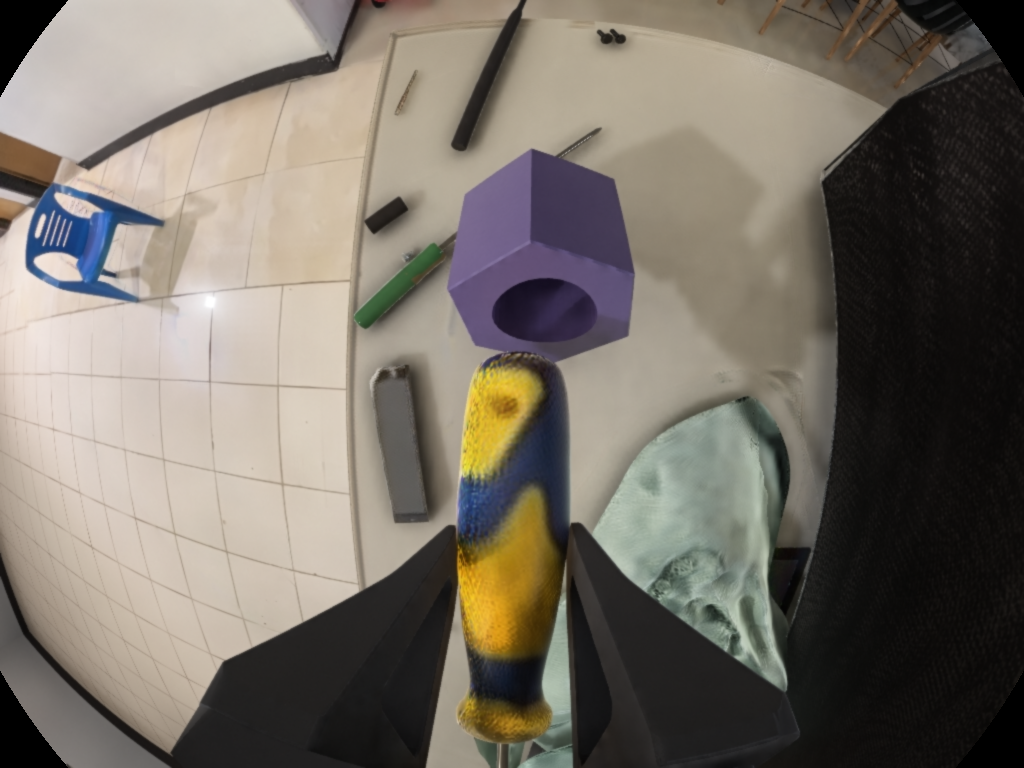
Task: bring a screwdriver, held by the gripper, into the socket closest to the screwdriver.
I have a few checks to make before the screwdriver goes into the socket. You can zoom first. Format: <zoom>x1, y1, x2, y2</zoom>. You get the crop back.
<zoom>230, 180, 810, 760</zoom>
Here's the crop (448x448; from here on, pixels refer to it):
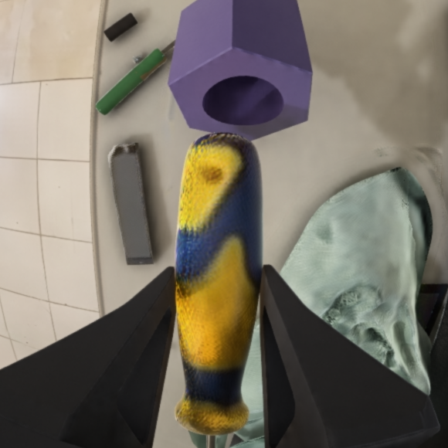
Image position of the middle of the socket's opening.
(243, 103)
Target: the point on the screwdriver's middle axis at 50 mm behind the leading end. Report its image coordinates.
(218, 274)
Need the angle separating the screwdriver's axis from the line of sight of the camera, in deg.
67°
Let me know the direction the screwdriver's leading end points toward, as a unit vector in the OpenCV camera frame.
[0.04, -0.94, 0.34]
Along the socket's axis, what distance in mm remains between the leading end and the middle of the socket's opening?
14.8 mm
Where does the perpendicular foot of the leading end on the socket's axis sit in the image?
(243, 135)
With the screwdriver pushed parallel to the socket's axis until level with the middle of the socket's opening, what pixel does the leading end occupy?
(224, 109)
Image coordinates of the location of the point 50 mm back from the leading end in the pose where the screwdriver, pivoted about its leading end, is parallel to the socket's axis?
(218, 273)
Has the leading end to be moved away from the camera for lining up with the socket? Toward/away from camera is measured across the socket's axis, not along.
No
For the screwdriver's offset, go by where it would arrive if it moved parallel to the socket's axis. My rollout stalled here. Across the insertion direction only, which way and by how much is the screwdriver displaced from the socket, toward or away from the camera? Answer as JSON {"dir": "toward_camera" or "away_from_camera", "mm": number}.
{"dir": "away_from_camera", "mm": 4.0}
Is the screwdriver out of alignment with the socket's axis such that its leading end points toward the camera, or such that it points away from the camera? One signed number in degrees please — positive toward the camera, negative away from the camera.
7
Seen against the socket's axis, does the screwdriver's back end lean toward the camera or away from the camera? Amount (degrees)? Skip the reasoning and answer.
Away, 7°
